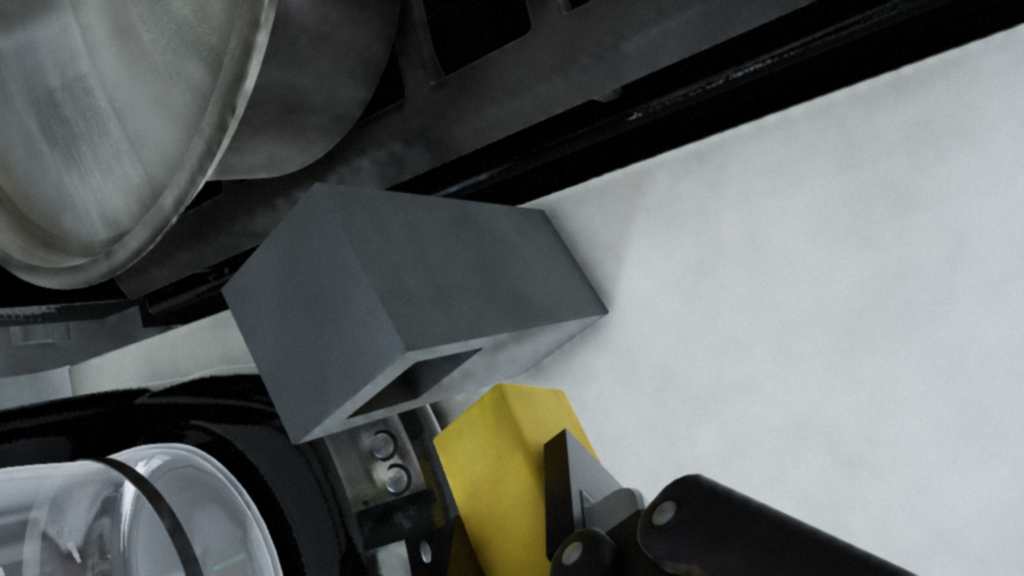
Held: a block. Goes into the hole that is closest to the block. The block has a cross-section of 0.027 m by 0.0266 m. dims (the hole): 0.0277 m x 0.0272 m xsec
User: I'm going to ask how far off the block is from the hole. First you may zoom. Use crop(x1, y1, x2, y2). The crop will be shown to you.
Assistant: crop(310, 200, 680, 570)
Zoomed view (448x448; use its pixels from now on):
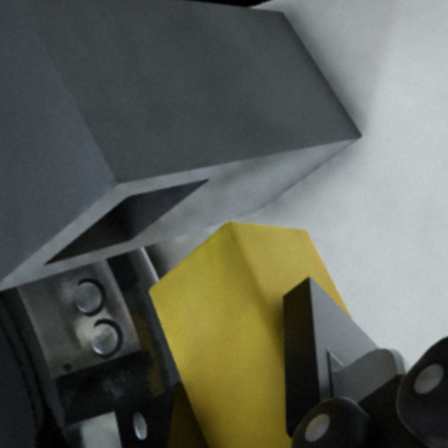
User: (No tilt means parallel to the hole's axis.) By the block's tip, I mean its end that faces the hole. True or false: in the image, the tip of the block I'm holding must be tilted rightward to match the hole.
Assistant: False
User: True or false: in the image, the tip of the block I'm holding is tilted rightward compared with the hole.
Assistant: True
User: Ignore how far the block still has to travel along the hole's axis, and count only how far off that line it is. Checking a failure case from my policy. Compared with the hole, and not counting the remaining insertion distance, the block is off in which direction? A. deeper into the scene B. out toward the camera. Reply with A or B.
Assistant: A
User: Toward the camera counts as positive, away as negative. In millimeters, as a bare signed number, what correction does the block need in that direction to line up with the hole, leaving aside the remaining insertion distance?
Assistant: 10.8
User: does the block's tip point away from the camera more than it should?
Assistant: yes
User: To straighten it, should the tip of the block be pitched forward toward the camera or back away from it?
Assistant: The tip should be pitched forward toward the camera.
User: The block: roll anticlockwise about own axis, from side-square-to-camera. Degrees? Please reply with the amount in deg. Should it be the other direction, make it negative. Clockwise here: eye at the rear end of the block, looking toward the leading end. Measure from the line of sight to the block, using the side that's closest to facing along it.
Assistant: 36
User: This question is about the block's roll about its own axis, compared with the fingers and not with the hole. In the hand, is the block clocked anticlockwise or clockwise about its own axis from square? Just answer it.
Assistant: Anticlockwise
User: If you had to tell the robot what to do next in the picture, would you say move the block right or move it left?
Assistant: I'd say move it left.
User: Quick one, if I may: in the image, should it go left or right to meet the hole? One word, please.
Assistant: left
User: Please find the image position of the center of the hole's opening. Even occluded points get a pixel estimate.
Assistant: (129, 220)
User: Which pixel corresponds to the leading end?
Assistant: (228, 257)
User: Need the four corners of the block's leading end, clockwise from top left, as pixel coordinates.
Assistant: (145, 289), (227, 218), (307, 227), (229, 289)
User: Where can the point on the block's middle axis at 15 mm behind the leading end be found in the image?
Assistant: (256, 319)
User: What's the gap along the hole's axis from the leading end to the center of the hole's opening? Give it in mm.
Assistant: 15.4 mm
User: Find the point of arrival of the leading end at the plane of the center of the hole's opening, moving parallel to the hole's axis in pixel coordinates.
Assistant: (194, 196)
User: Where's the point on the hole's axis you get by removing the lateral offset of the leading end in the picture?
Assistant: (164, 287)
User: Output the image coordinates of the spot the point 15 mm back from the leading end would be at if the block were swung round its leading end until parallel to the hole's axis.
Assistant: (263, 319)
